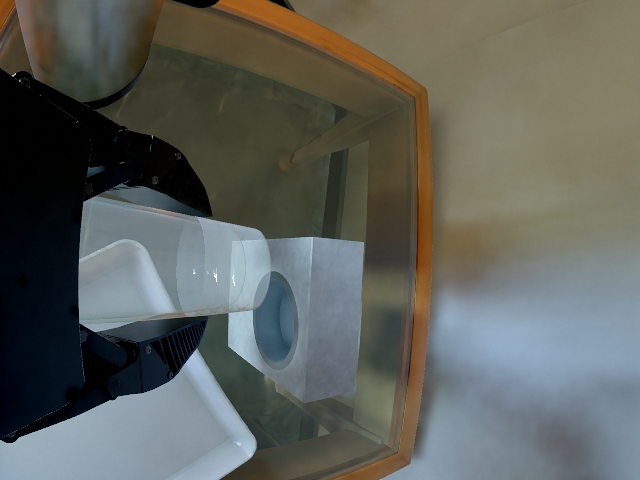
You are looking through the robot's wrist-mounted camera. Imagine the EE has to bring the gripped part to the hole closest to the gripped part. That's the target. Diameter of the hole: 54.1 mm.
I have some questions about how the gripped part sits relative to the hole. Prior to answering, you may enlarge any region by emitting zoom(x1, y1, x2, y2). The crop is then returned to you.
zoom(0, 60, 330, 390)
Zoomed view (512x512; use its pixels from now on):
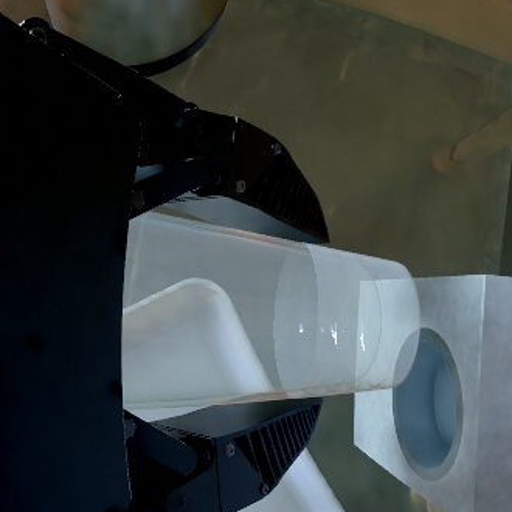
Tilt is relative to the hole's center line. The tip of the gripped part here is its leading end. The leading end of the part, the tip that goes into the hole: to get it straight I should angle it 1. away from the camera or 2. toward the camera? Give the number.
2
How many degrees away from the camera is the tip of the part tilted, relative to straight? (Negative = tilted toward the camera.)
4°
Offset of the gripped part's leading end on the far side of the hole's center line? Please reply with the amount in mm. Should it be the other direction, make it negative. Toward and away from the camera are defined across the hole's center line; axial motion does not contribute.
-7.6
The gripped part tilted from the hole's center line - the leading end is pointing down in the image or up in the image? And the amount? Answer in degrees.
0°
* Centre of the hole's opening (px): [422, 404]
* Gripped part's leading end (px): [390, 324]
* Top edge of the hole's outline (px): [421, 339]
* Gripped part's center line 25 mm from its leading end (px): [329, 322]
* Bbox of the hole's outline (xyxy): [396, 340, 455, 469]
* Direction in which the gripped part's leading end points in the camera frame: [0.77, 0.08, 0.63]
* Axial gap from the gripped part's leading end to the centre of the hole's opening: 17.6 mm
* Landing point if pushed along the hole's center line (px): [430, 326]
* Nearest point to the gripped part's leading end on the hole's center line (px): [383, 406]
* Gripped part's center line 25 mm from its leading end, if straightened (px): [328, 322]
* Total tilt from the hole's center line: 4°
